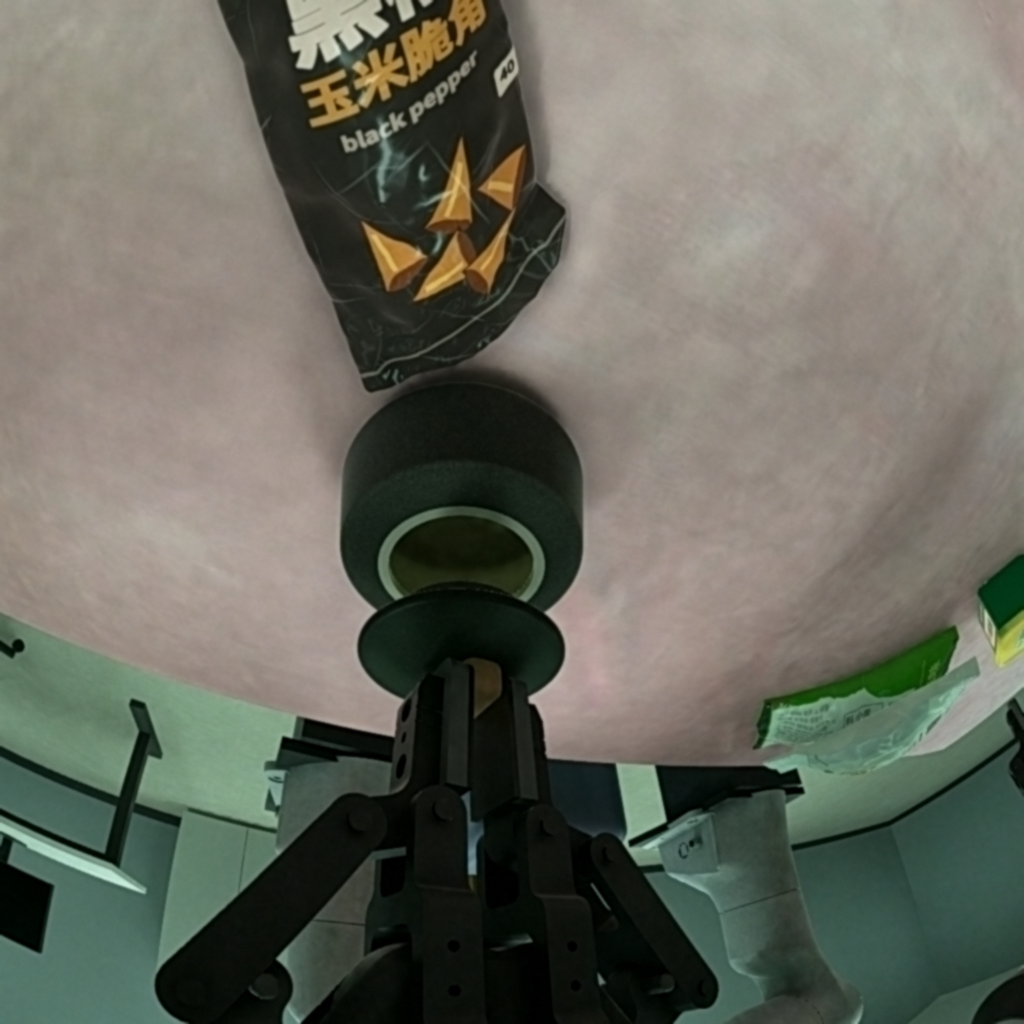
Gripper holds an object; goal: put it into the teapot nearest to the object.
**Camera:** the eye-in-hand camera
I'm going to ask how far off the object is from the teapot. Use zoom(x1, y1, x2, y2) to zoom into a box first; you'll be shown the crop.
zoom(290, 380, 620, 710)
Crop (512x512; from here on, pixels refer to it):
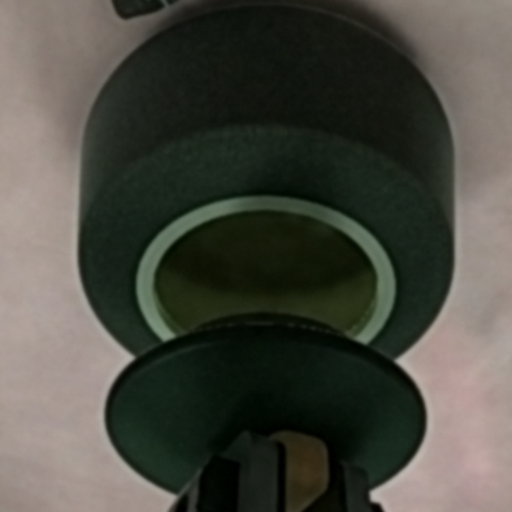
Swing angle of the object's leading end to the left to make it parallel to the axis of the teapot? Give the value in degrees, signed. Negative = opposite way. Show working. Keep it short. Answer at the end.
Leading end at (266, 382)
10 mm back along its center line: (265, 424)
If it were straight, that would be at (266, 423)
The difference has a component of 0.5 px to the left
At about 5.34 px/mm, that's 0.5 / 5.34 = 0.1 mm
Its tail end leans asin(0.1 / 10) = 1° that way, so its leading end points to the right
Final answer: 1
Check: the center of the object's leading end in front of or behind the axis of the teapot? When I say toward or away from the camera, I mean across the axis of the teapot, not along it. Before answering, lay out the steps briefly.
Leading end at (266, 382), teapot at (265, 297)
Gap along the axis ≈ 27.8 mm
Pushed straight in, it lands at (266, 281)
Its miss has a component of 16.0 px toward the viewer
Scale that way ≈ 3.15 px/mm
Offset = 16.0 / 3.15 = 5.1 mm
Final answer: in front
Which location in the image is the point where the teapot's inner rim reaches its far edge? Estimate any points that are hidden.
(265, 368)
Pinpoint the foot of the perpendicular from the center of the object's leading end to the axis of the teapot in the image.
(265, 397)
